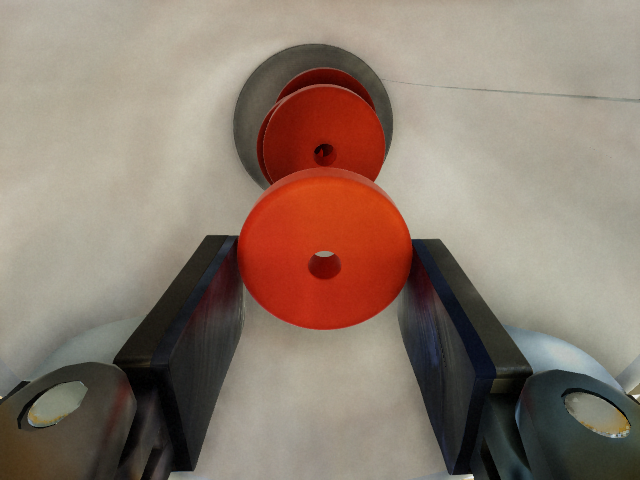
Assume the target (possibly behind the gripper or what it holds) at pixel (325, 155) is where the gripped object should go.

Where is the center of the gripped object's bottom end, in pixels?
[324, 243]

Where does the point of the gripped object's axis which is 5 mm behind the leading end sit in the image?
[324, 254]

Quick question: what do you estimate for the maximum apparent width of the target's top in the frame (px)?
124 px

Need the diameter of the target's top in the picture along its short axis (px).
120 px

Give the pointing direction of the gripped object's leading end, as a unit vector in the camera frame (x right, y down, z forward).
[0.00, -0.45, 0.89]

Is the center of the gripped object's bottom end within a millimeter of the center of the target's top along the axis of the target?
No

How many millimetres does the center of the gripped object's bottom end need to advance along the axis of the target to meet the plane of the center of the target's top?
32 mm

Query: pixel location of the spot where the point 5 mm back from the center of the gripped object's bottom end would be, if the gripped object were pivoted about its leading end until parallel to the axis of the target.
[325, 255]

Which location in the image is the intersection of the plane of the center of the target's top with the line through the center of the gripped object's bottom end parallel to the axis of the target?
[317, 190]

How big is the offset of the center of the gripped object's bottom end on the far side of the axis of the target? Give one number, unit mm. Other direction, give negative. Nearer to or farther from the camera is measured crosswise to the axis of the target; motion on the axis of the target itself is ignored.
11

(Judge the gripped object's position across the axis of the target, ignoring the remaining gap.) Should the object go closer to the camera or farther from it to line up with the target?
Closer

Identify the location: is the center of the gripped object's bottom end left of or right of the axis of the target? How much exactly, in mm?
Left, 4 mm

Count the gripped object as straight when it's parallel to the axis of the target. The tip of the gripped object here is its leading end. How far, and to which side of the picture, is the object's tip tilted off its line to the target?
2° to the right

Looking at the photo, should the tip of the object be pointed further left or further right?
It should be pointed further left.

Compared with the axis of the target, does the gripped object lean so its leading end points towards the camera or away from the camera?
Away

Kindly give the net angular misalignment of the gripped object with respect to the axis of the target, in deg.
6 degrees
